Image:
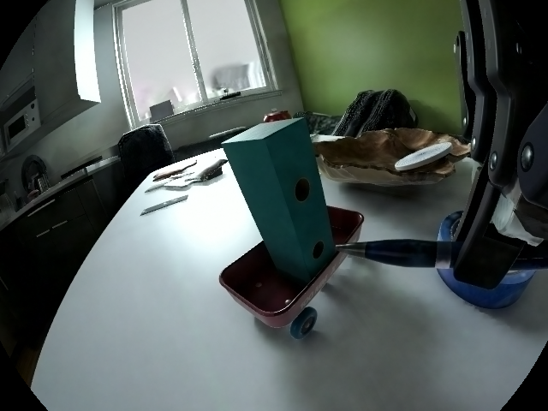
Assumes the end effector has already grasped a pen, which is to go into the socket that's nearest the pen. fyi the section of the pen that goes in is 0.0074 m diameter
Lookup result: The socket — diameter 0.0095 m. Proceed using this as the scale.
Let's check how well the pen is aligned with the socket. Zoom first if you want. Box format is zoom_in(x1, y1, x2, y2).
zoom_in(290, 200, 400, 310)
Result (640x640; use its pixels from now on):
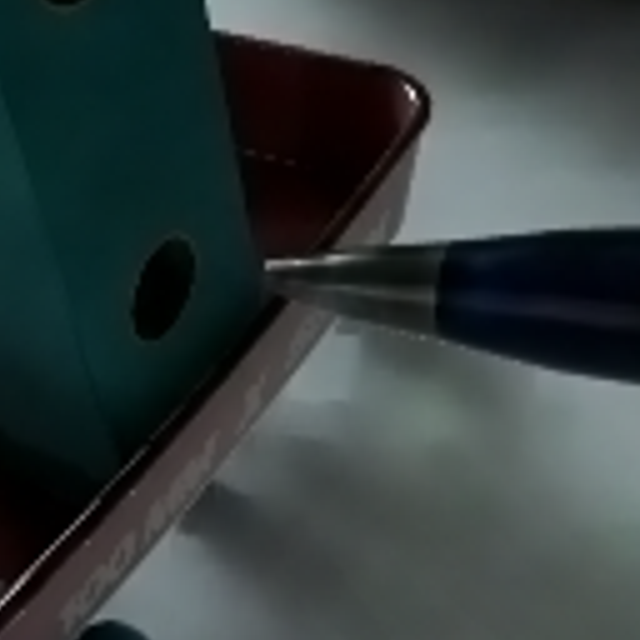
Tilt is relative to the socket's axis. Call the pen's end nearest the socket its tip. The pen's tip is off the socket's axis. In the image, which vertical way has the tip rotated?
Down
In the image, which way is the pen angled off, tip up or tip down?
Tip down
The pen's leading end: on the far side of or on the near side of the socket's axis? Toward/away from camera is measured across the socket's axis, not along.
near side
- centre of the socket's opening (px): (164, 289)
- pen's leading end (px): (269, 275)
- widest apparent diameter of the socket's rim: 110 px
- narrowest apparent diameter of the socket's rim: 53 px
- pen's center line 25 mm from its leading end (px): (579, 301)
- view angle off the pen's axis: 67 degrees
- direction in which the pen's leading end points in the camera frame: [-0.76, 0.01, 0.66]
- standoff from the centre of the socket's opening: 10.7 mm
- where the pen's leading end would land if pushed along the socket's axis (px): (159, 239)
